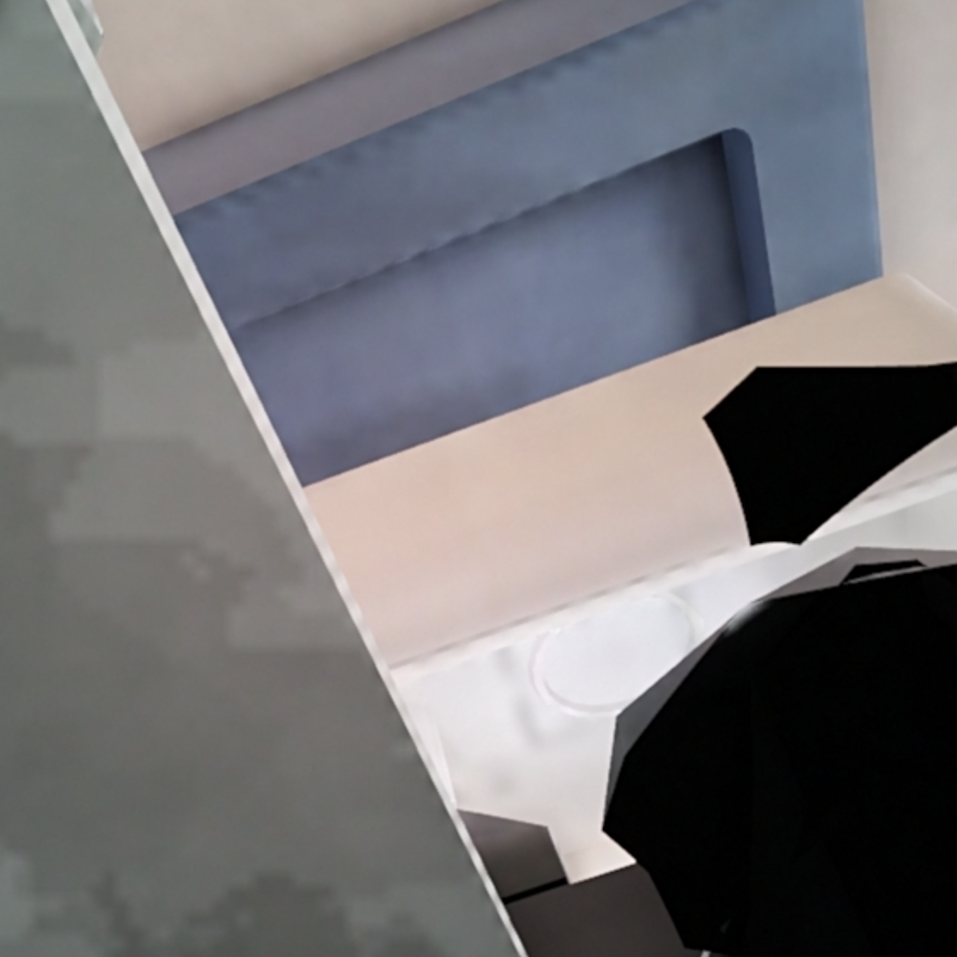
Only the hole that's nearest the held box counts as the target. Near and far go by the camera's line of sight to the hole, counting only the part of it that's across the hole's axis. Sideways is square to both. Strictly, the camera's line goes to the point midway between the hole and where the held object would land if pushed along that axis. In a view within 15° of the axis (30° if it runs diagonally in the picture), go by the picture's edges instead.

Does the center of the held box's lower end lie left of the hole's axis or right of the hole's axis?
right

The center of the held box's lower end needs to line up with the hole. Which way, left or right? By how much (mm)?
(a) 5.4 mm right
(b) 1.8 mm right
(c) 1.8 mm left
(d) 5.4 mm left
d

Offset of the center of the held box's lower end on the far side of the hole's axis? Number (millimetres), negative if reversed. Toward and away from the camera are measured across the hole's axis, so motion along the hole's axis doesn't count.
6.3

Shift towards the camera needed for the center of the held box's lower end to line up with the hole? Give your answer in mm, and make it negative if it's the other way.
6.3

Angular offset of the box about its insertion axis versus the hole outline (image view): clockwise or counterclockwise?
clockwise

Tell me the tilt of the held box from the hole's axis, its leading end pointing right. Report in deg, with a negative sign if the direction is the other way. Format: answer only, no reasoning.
0

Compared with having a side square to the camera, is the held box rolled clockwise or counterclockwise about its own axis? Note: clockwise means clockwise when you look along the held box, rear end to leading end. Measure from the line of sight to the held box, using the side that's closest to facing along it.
clockwise
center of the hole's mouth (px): (503, 500)
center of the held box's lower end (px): (611, 641)
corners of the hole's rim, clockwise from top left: (104, 377), (749, 119), (816, 597), (329, 770)
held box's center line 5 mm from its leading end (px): (624, 667)
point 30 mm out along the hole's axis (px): (563, 638)
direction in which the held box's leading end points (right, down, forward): [-0.15, -0.59, 0.79]
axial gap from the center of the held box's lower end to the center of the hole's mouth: 28.1 mm
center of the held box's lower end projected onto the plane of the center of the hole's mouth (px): (550, 514)
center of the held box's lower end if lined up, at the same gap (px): (559, 628)
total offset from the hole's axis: 8.3 mm
